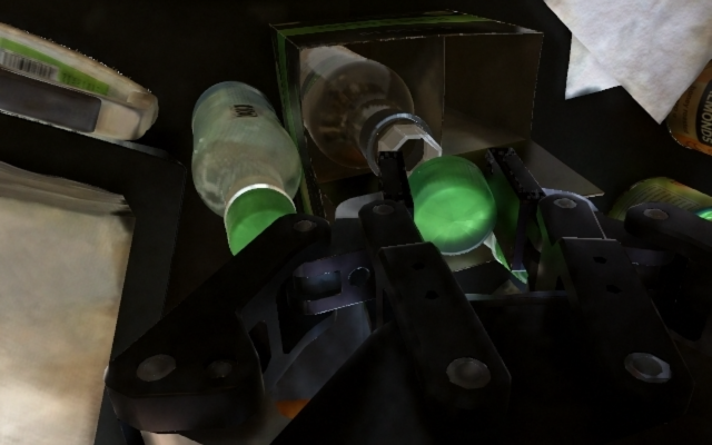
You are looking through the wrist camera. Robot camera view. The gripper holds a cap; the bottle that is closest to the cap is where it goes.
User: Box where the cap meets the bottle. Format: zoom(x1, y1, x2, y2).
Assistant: zoom(360, 90, 520, 250)
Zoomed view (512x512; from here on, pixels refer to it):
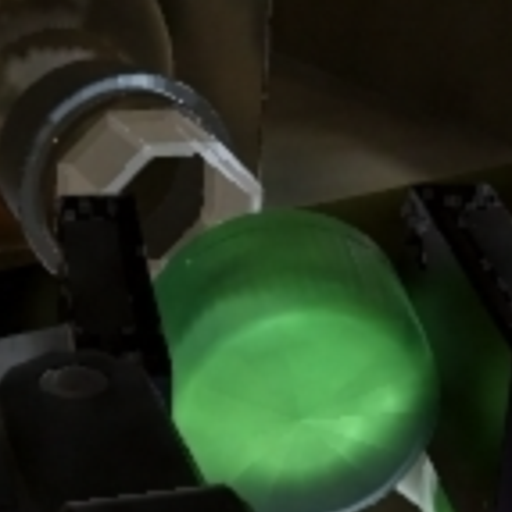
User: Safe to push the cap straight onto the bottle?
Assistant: Not yet. Tilt the cap's rear end 14 degrees to the right and 7 degrees toward the top of the picture, pivoting on its leading end. Move the cap 2 mm toward the top of the picture. Then push it straight on.
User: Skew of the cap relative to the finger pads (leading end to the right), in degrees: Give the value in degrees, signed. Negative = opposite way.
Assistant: 0
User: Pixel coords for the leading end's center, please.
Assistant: [271, 328]
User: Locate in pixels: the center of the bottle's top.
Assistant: [177, 229]
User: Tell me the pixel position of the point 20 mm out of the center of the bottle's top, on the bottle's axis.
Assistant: [251, 292]
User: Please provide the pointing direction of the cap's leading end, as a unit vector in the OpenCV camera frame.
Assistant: [-0.02, -0.53, 0.85]
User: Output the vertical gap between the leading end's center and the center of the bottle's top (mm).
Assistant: 24 mm
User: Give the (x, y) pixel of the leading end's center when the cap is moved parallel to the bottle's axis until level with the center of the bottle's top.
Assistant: [182, 249]
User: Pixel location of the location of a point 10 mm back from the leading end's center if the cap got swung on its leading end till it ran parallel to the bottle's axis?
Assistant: [315, 367]
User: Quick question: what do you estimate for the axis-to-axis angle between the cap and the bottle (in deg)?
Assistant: 16 degrees
